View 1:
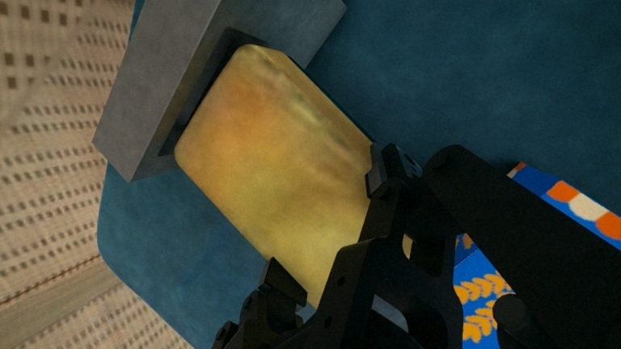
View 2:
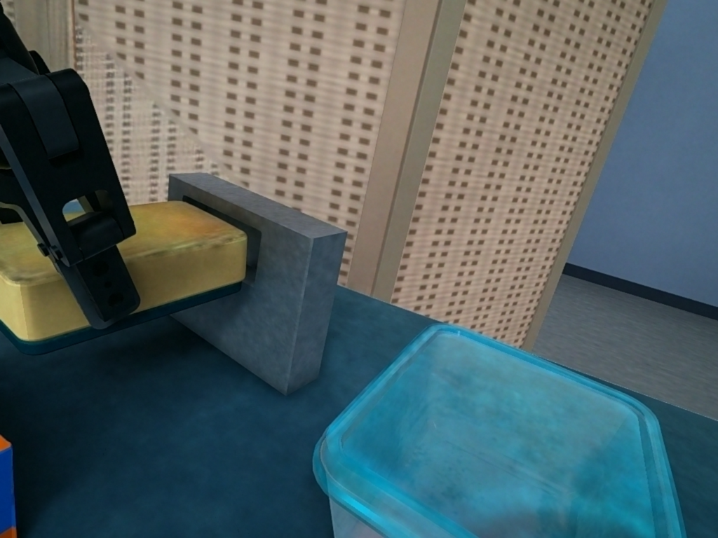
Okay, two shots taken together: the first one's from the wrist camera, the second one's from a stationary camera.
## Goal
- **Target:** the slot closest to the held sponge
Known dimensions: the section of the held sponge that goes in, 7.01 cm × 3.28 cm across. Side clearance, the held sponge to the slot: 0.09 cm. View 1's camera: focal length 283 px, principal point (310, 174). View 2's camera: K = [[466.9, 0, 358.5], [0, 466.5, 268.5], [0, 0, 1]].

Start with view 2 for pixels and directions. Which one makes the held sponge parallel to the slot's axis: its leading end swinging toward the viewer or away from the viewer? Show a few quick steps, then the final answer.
Leading end at (214, 241)
50 mm back along its center line: (130, 259)
If it were straight, that would be at (132, 255)
The difference has a component of 3.7 px away from the viewer
At about 1.02 px/mm, that's 3.7 / 1.02 = 3.6 mm
Its back end leans asin(3.6 / 50) = 4° that way, so its leading end points toward the viewer
So: Away

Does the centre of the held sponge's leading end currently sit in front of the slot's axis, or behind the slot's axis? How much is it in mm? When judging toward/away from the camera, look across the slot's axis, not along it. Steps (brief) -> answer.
View 2: leading end at (214, 241), slot at (216, 239)
View 1: leading end at (223, 100), slot at (213, 100)
Let g be the gap along the axis, d the offset away from view 2's camera, and s the offset downward in view 2
s ≈ 1.2 mm
In view 2 it looks 1.5 mm out along the axis: 0.8 g + 0.6 d = 1.5
In view 1 it looks 2.9 mm across the axis (right is positive): -0.58 d + 0.81 s = 2.9
Solving: g = 4.4 mm, d = -3.3 mm
So: In front, 3.3 mm

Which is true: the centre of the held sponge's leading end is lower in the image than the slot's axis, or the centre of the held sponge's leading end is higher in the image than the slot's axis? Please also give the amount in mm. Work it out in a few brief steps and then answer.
Leading end at (214, 241), slot at (216, 239)
Gap along the axis ≈ 4.5 mm
Pushed straight in, it lands at (220, 240)
Its miss has a component of 2.1 px toward the bottom of the picture
Scale that way ≈ 1.69 px/mm
Offset = 2.1 / 1.69 = 1.2 mm
So: Lower, 1.2 mm

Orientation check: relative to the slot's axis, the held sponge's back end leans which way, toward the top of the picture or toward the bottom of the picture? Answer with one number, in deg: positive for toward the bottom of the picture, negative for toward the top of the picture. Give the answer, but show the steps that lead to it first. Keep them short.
Leading end at (214, 241)
50 mm back along its center line: (130, 259)
If it were straight, that would be at (132, 255)
The difference has a component of 3.4 px toward the bottom of the picture
At about 1.99 px/mm, that's 3.4 / 1.99 = 1.7 mm
Its back end leans asin(1.7 / 50) = 2° that way, so its leading end points toward the top of the picture
So: 2

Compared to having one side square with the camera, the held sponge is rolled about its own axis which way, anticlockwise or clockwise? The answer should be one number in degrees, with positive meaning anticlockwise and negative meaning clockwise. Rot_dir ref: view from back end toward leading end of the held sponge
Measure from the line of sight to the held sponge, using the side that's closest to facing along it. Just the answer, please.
-26
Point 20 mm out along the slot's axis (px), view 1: (241, 128)
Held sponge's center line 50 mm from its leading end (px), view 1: (295, 175)
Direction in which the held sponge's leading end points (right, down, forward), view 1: [-0.69, -0.72, 0.04]
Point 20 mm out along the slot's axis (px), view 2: (187, 243)
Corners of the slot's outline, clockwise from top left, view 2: (182, 194), (261, 231), (254, 288), (178, 245)
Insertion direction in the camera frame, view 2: [0.58, -0.18, 0.80]
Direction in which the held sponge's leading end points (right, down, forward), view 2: [0.63, -0.22, 0.75]
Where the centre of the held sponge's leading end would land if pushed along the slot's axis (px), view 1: (216, 94)
